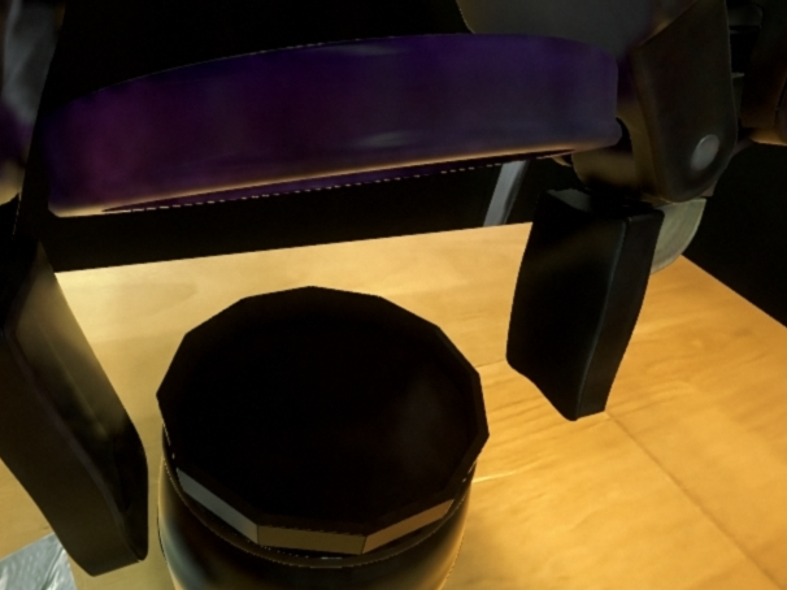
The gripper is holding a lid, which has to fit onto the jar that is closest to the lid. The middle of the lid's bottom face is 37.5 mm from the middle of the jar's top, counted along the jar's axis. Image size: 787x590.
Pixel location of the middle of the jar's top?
(331, 383)

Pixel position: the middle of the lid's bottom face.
(341, 182)

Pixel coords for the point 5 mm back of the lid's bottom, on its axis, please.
(335, 141)

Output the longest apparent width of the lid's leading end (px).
574 px

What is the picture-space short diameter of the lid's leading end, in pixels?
15 px

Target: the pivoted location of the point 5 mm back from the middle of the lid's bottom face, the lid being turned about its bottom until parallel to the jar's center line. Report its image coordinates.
(345, 143)

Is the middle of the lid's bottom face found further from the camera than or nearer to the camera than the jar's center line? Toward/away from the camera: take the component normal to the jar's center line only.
Further

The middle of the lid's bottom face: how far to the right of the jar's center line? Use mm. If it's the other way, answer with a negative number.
-2

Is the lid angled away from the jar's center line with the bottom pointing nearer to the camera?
Yes

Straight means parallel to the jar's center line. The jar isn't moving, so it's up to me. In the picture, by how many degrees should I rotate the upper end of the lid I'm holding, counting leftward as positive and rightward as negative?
-15.3°

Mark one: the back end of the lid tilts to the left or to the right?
left
